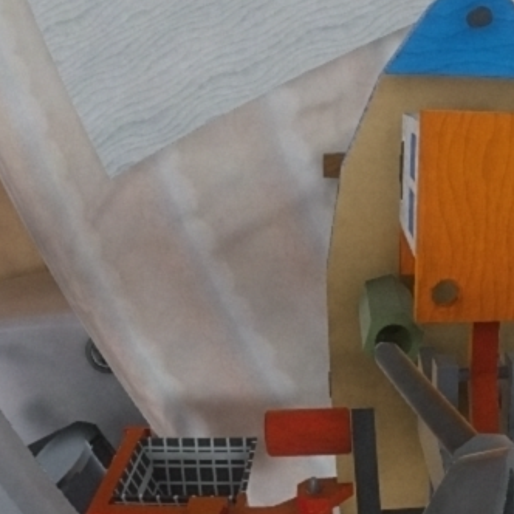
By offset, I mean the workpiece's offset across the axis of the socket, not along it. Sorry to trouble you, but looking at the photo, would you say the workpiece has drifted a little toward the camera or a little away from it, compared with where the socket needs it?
toward
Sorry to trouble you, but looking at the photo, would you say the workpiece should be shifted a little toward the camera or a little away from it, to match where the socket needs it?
away
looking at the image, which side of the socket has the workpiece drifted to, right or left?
left
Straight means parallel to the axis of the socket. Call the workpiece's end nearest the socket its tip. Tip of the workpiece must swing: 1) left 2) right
2
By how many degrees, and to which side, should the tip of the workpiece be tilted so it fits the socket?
13° to the right
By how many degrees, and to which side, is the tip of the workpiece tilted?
13° to the left
